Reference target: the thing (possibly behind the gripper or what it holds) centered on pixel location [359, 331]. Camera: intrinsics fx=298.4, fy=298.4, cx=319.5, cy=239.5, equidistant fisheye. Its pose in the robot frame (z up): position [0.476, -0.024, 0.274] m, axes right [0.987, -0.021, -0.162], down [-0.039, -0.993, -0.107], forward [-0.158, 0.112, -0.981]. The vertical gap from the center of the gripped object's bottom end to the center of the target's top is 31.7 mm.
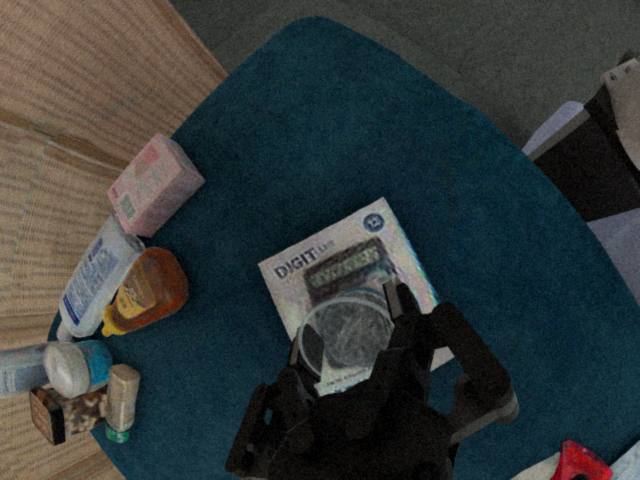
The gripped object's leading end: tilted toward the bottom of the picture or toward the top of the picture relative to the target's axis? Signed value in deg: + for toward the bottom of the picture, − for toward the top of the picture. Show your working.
Leading end at (350, 339)
10 mm back along its center line: (348, 348)
If it were straight, that would be at (349, 343)
The difference has a component of 5.2 px toward the bottom of the picture
At about 1.73 px/mm, that's 5.2 / 1.73 = 3.0 mm
Its back end leans asin(3.0 / 10) = 17° that way, so its leading end points toward the top of the picture
Final answer: -17

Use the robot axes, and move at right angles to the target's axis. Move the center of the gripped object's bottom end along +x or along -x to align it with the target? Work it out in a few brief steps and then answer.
Move right ≈ 3.9 mm, along [1.00, -0.02, 0.00]
Move toward the bottom of the picture ≈ 1.0 mm, along [-0.02, -1.00, 0.00]
x: 3.9 × 1.0 + 1.0 × -0.02 = 3.9 mm
Final answer: +x

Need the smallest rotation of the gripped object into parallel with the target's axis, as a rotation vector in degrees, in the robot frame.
[-17, 4, 0]

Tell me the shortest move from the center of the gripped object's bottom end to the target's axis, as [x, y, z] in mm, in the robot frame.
[3.9, -1.1, 0.0]

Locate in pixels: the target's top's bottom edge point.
(358, 370)

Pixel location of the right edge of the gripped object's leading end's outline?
(402, 341)

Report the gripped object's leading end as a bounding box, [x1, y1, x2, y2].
[301, 293, 401, 379]

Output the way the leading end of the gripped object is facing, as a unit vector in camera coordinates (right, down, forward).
[0.21, -0.20, 0.96]

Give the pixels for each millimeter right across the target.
1.5

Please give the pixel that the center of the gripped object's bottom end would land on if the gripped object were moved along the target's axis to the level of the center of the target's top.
(353, 329)
